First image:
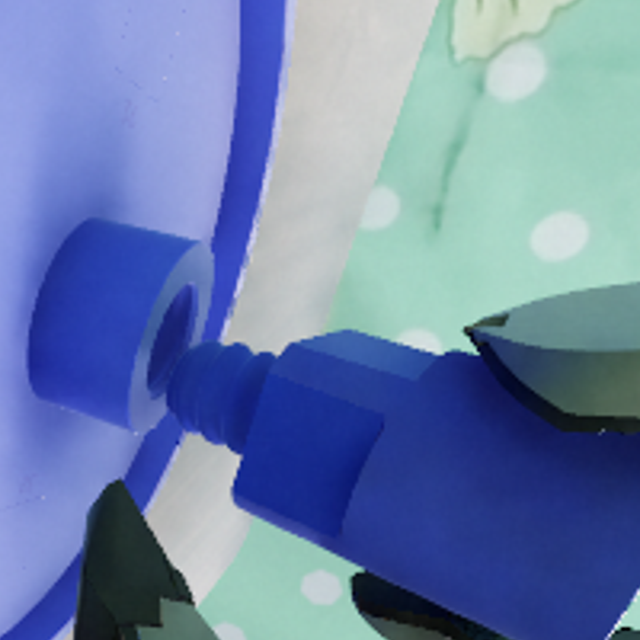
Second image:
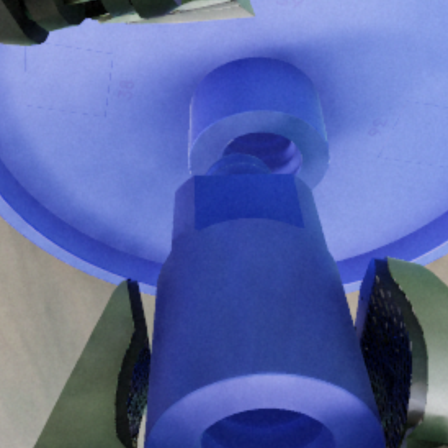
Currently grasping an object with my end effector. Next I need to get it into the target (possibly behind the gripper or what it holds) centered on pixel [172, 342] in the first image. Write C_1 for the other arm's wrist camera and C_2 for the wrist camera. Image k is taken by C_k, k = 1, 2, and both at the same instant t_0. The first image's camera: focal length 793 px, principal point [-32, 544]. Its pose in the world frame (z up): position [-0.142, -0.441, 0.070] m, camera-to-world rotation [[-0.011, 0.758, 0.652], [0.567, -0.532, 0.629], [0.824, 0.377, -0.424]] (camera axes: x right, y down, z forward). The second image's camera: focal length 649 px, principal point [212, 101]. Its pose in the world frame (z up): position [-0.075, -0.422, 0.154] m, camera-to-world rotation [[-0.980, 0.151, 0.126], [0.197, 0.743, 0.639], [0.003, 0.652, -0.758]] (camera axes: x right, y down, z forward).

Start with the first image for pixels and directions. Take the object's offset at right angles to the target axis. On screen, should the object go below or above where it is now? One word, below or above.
above
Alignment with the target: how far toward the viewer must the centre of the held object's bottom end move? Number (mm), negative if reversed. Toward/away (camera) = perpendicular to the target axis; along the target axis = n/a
+2
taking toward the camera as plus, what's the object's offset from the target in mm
-2 mm
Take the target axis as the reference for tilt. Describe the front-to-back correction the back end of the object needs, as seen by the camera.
Leaning away from the camera
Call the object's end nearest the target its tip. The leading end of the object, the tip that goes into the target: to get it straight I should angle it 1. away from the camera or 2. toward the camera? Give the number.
2
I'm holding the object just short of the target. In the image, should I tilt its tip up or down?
Down
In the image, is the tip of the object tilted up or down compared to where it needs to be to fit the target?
up
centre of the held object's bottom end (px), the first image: [187, 378]
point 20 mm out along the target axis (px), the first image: [259, 367]
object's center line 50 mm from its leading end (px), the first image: [407, 461]
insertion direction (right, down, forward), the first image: [-0.82, -0.38, 0.42]
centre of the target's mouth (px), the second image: [259, 162]
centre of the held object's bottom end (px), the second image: [237, 176]
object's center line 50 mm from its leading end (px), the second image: [248, 296]
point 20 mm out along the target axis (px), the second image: [263, 213]
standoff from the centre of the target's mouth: 5 mm
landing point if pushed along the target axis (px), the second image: [236, 163]
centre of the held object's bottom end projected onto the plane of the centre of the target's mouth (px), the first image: [165, 372]
